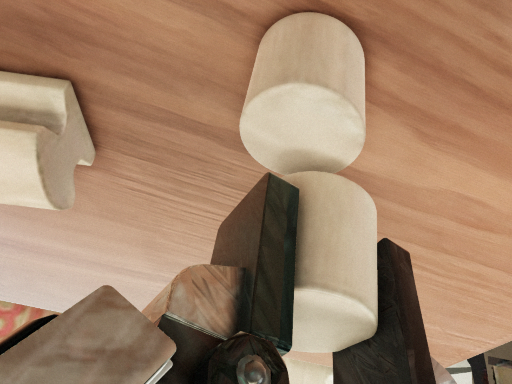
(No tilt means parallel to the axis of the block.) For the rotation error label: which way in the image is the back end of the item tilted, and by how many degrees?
Left, 2°
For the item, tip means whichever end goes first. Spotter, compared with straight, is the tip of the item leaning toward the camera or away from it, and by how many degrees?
Away from the camera, 3°
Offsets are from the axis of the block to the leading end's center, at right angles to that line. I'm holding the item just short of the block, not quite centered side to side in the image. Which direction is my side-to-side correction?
Leftward.
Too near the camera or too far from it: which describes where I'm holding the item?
Too far from it.
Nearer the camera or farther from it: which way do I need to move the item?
Nearer the camera.
